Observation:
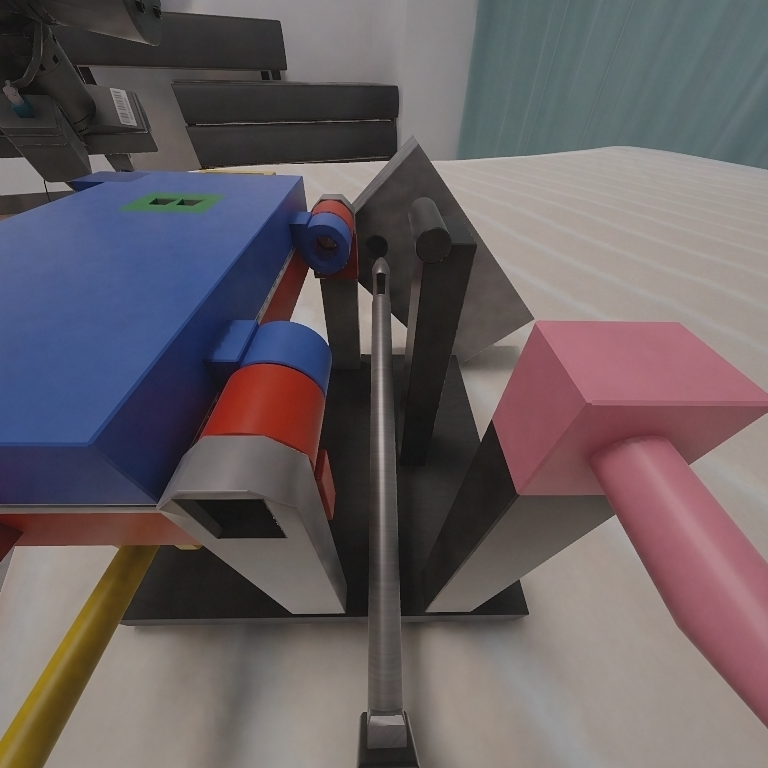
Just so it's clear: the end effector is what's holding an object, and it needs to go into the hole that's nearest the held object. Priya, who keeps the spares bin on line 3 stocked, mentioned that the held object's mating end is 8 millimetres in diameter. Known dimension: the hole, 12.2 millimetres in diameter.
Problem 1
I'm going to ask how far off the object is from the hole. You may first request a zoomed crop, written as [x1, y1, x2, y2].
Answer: [330, 220, 430, 320]
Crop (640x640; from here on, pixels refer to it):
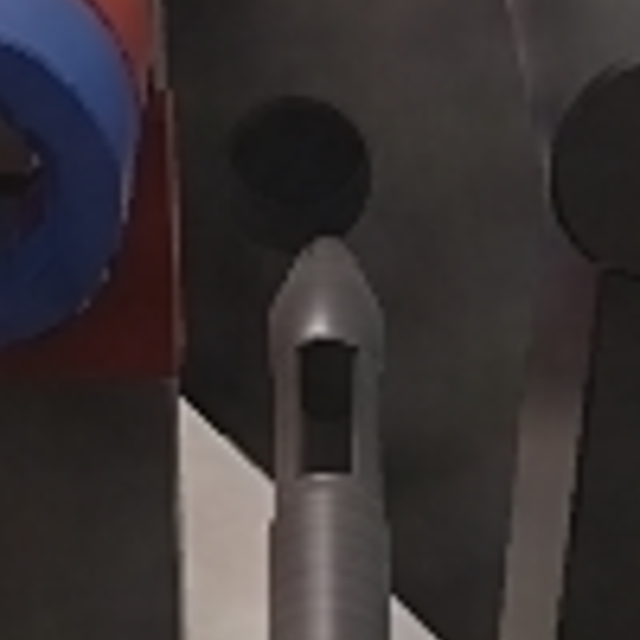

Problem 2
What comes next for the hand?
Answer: Swing the object's tail end 15 degrees closer to the camera, pivoting on its leading end. Move the object 2 mm left. Then push it straight in.
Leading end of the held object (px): (325, 257)
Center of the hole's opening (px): (295, 177)
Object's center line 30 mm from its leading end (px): (328, 560)
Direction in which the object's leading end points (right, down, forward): [-0.01, -0.87, 0.49]
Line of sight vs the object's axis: 38 degrees
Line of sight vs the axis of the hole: 21 degrees
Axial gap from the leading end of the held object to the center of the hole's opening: 16 mm
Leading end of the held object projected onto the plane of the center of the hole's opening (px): (324, 170)
